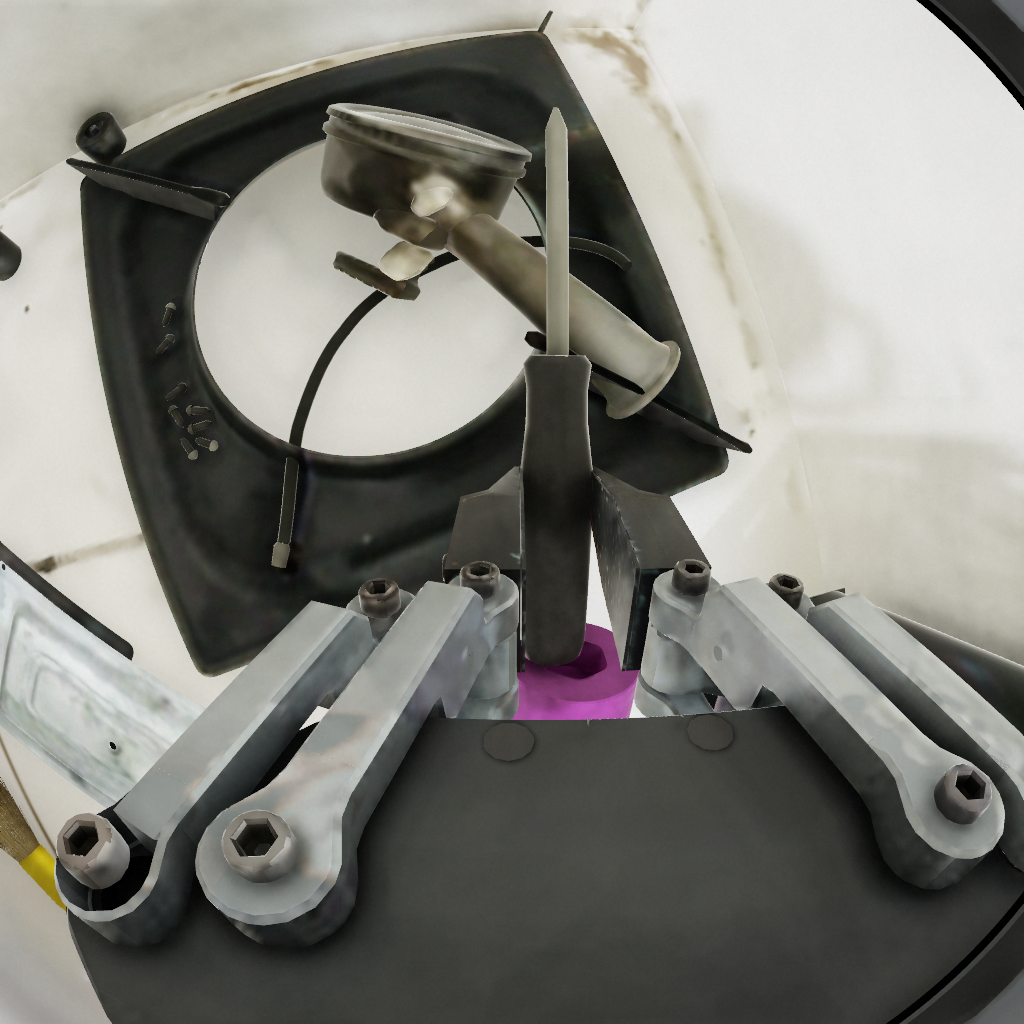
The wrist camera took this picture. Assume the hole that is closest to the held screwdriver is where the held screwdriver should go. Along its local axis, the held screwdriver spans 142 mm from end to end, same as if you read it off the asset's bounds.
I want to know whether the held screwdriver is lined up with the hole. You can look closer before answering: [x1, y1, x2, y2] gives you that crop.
[380, 360, 690, 670]
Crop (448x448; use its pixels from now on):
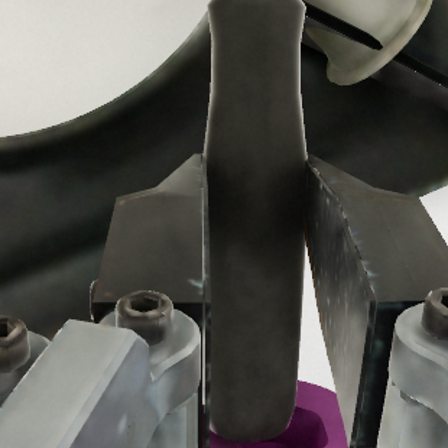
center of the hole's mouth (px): (280, 429)
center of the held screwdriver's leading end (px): (247, 424)
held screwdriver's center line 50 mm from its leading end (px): (254, 172)
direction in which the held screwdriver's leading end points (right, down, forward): [0.00, 0.95, 0.31]
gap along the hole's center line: 1.2 mm
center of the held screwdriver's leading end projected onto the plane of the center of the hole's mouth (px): (246, 429)

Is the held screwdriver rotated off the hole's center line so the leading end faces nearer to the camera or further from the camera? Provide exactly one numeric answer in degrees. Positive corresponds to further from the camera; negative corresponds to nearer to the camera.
-3

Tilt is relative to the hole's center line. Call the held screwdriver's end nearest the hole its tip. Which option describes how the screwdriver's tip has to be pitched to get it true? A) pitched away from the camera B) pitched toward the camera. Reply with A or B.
A

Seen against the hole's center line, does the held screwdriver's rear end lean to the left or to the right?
left
